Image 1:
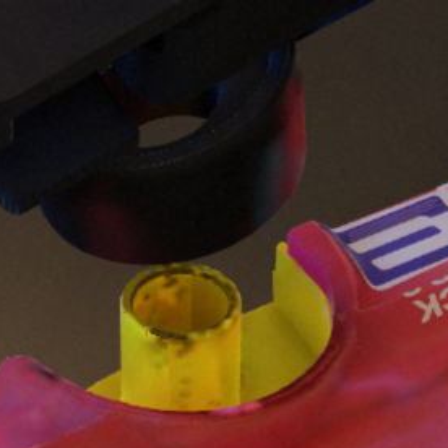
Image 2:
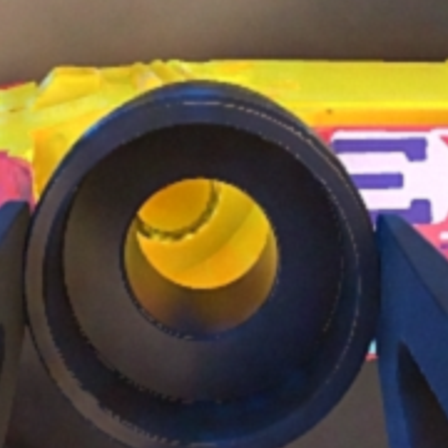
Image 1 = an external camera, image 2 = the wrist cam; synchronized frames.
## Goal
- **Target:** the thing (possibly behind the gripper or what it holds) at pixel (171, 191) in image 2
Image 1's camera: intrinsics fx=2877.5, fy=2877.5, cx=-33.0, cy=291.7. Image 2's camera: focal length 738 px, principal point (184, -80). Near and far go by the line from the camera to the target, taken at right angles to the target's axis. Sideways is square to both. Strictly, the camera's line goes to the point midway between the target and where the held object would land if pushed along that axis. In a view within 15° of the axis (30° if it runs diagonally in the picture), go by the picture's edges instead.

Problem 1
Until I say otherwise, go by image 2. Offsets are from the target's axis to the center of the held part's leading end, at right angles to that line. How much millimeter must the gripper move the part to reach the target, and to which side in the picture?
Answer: 2 mm to the left
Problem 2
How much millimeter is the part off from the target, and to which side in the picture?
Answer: 2 mm to the right
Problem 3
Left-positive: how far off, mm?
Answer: -2 mm
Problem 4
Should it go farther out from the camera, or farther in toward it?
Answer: Farther out from the camera, 3 mm.
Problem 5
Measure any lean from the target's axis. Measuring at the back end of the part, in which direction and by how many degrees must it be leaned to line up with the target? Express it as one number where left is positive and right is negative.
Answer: -11°
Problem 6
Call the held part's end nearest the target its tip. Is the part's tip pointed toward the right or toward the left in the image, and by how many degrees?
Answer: Toward the right, 11°
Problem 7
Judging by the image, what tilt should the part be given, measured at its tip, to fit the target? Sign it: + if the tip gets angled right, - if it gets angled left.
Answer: -11°
